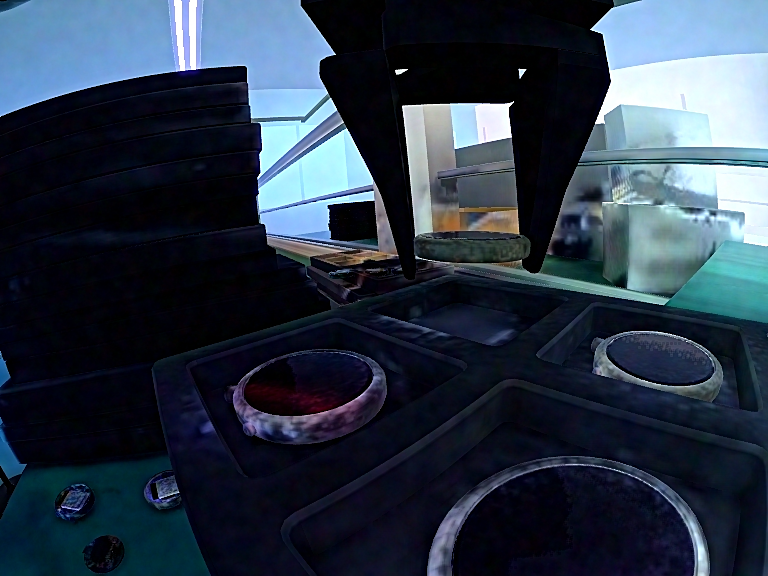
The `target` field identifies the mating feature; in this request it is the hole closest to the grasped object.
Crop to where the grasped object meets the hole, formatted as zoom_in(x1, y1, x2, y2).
zoom_in(280, 60, 660, 440)
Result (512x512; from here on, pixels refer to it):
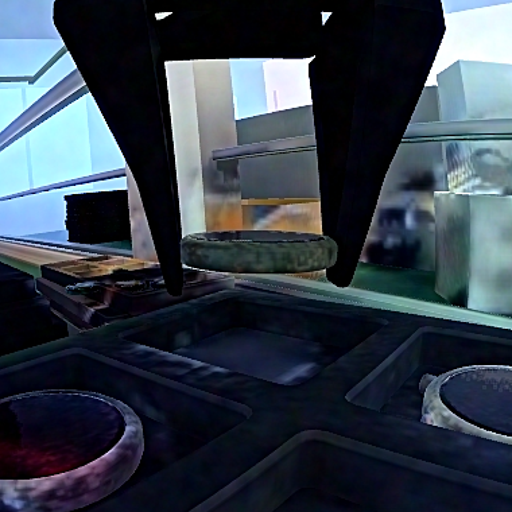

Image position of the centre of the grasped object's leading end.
[257, 264]

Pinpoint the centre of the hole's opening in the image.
[256, 328]

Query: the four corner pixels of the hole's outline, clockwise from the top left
[112, 335], [235, 296], [391, 320], [294, 387]

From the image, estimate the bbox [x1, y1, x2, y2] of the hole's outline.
[112, 296, 391, 387]

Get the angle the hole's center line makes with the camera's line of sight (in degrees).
73

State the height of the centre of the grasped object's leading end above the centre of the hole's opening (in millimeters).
20.6

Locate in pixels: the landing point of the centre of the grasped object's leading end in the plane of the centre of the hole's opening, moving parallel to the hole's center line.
[259, 333]

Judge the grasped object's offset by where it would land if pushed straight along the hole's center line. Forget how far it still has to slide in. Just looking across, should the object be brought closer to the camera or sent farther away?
farther away

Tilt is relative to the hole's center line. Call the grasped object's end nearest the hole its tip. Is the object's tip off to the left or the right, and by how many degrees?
The left, 2°

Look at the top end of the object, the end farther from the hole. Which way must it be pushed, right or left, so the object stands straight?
Left

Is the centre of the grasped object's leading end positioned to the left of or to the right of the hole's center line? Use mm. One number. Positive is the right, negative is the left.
0.8
